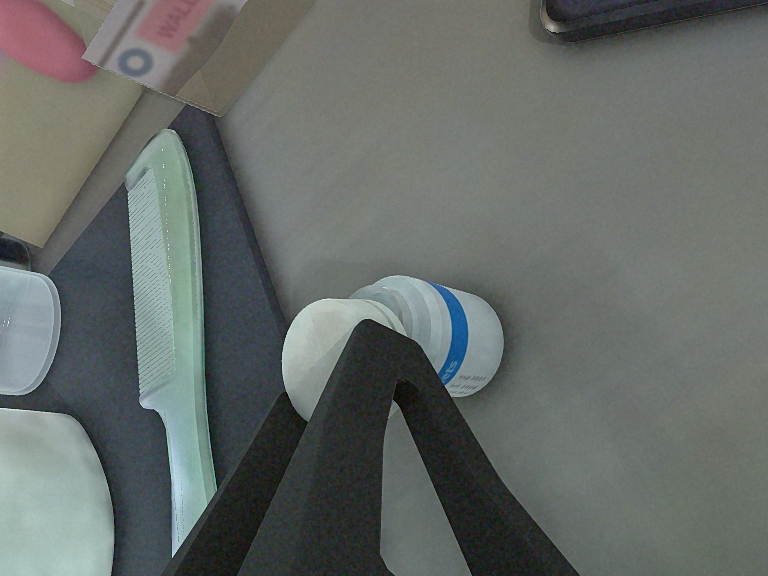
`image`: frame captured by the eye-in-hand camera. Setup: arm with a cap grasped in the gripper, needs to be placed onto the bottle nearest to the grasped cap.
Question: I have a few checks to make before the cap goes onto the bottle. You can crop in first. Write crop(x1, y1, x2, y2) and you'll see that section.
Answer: crop(260, 190, 590, 520)
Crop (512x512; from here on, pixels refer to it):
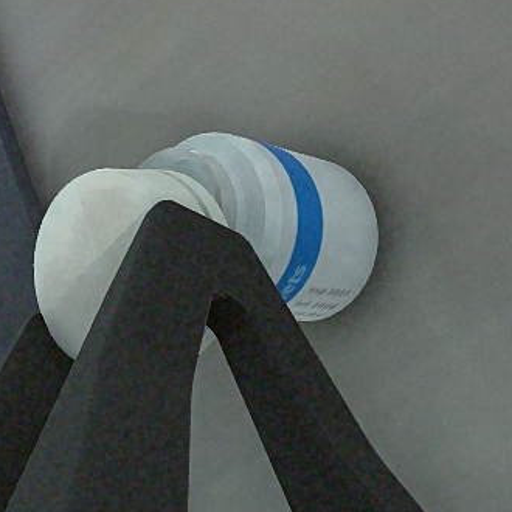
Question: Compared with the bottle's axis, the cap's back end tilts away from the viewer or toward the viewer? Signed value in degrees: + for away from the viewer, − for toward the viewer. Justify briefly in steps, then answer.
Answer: If it were straight, the cap would be seen about 42° from end-on
It's seen about 42° from end-on
Its back end leans 42 - 42 = 0°
Answer: 0
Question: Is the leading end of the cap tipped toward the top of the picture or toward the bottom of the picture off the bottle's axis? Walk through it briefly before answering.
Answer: Leading end at (159, 267)
10 mm back along its center line: (109, 268)
If it were straight, that would be at (109, 261)
The difference has a component of 7.7 px toward the bottom of the picture
At about 7.5 px/mm, that's 7.7 / 7.5 = 1.0 mm
Its back end leans asin(1.0 / 10) = 6° that way, so its leading end points toward the top of the picture
Answer: Up
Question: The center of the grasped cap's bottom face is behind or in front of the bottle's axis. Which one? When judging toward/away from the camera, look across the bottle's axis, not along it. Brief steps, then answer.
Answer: Leading end at (159, 267), bottle at (168, 215)
Gap along the axis ≈ 9.2 mm
Pushed straight on, it lands at (201, 272)
Its miss has a component of 41.3 px toward the viewer
Scale that way ≈ 5.01 px/mm
Offset = 41.3 / 5.01 = 8.2 mm
Answer: In front
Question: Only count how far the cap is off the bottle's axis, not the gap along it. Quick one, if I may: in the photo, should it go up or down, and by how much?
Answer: Up, 7.7 mm
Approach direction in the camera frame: [0.65, 0.16, 0.75]
